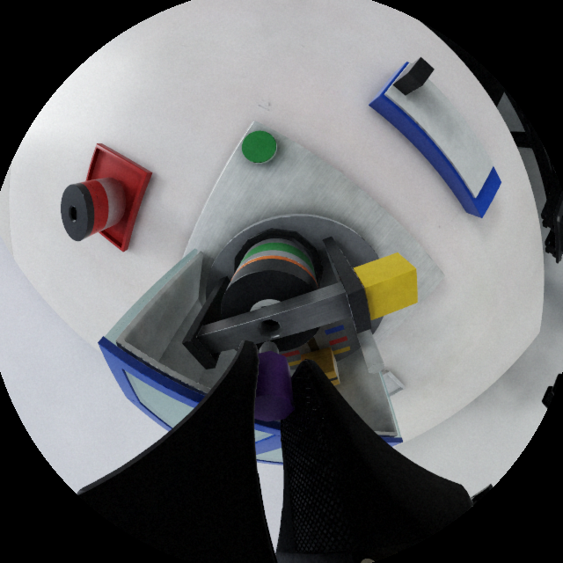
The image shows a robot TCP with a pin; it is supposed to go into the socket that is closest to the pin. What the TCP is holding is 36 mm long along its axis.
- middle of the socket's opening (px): (270,329)
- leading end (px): (269,345)
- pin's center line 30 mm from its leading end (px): (268,396)
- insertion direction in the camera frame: [0.05, -0.48, 0.88]
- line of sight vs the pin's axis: 38 degrees
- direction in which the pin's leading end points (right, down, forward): [-0.04, -0.33, 0.94]
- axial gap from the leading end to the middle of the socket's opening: 3.8 mm
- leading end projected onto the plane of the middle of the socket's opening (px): (269,340)

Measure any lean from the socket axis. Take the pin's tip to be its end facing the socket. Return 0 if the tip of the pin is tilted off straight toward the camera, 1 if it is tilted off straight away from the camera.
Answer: 1

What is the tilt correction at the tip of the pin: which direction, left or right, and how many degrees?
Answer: Right, 4°

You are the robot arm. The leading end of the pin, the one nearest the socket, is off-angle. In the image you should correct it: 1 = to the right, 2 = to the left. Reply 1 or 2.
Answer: 1

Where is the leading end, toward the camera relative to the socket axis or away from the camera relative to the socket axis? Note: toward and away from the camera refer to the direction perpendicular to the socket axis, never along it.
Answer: away

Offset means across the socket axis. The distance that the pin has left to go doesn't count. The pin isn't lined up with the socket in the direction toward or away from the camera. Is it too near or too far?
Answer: Too far
